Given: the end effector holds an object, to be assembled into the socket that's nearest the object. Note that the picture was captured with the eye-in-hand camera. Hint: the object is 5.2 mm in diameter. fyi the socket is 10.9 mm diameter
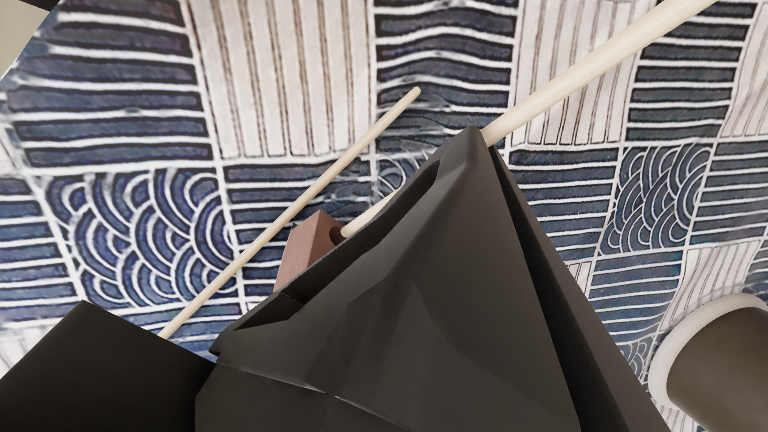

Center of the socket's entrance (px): [338, 237]
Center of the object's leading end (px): [345, 232]
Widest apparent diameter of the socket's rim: 23 px
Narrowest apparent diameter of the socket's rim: 15 px
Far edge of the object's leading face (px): [348, 230]
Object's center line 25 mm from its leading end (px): [374, 212]
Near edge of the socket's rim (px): [331, 241]
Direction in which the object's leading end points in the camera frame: [-0.57, 0.36, 0.74]
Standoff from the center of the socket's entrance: 1.8 mm
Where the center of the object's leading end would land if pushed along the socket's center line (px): [342, 234]
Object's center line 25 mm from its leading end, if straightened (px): [384, 207]
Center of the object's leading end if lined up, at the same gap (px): [340, 235]
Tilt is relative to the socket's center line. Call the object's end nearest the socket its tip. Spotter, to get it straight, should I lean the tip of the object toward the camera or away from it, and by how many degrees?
Toward the camera, 16°
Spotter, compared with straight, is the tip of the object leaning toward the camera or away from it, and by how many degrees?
Away from the camera, 16°
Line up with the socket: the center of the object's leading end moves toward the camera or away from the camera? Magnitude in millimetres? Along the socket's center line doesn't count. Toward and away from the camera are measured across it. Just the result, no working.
3.9 mm toward
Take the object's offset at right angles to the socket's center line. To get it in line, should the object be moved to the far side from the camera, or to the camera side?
To the camera side, 3.9 mm.
